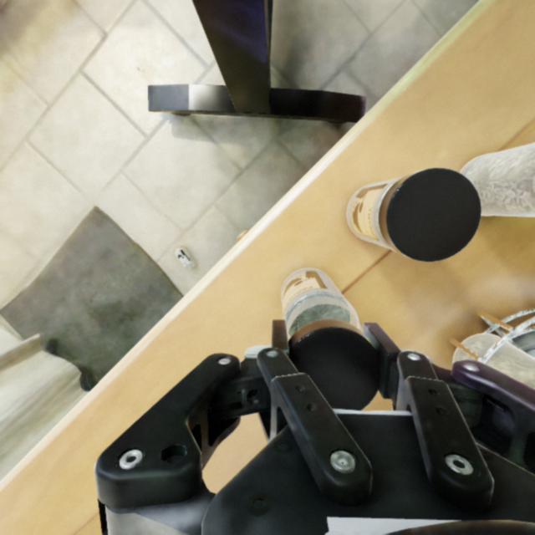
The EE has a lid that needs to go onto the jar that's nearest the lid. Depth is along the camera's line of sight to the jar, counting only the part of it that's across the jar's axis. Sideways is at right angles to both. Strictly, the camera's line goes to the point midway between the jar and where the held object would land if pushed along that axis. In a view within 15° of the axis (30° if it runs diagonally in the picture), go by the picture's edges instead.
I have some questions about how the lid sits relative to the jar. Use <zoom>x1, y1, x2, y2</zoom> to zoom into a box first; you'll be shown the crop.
<zoom>260, 280, 450, 470</zoom>
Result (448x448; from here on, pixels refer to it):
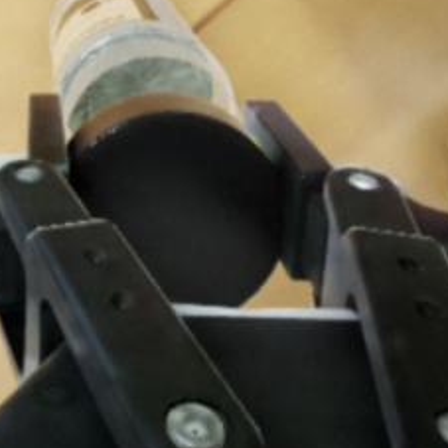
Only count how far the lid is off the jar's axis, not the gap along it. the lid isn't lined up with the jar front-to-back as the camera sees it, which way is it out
back, away from the camera
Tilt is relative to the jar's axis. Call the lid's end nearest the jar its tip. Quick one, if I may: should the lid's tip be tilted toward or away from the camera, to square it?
Toward
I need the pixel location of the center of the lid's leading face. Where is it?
(160, 194)
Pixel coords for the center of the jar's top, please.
(145, 117)
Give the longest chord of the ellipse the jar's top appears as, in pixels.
182 px
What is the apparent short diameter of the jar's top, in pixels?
168 px
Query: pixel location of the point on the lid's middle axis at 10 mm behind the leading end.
(169, 218)
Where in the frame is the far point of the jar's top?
(173, 196)
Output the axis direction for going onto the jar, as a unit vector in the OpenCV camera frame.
[0.02, -0.19, 0.98]
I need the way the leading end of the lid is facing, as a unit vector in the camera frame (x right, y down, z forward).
[0.03, -0.15, 0.99]
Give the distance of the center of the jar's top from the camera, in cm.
18.1 cm
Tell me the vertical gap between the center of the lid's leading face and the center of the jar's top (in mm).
26.3 mm
